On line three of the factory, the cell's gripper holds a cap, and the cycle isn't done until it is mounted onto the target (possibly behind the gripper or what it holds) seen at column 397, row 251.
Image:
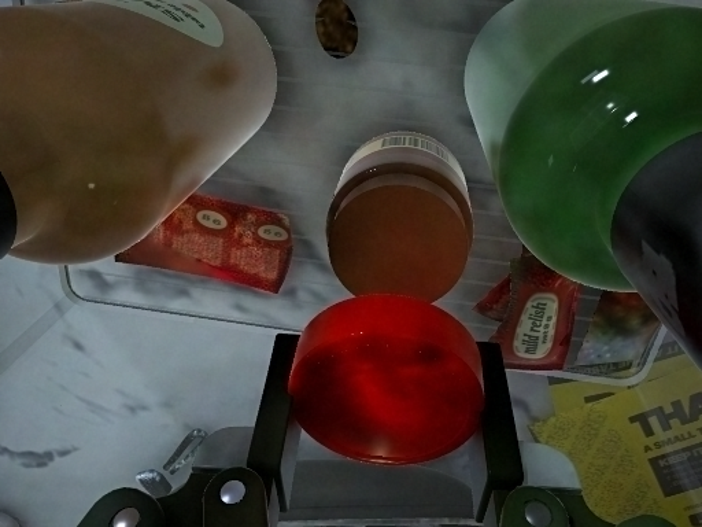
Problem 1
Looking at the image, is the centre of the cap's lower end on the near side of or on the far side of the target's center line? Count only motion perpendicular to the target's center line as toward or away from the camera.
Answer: Far side
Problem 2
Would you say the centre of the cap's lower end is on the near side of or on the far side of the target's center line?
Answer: Far side
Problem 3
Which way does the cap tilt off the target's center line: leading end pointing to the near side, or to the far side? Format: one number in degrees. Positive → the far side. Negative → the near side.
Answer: -8
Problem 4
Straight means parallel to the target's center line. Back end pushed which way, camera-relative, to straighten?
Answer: Toward the camera.
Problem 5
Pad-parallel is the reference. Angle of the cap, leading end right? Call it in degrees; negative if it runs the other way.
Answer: +2
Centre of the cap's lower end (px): [387, 365]
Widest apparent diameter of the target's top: 140 px
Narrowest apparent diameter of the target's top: 125 px
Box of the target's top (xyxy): [329, 184, 468, 310]
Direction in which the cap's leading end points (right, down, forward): [0.11, -0.57, 0.81]
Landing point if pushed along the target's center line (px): [393, 293]
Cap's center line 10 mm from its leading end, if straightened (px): [384, 393]
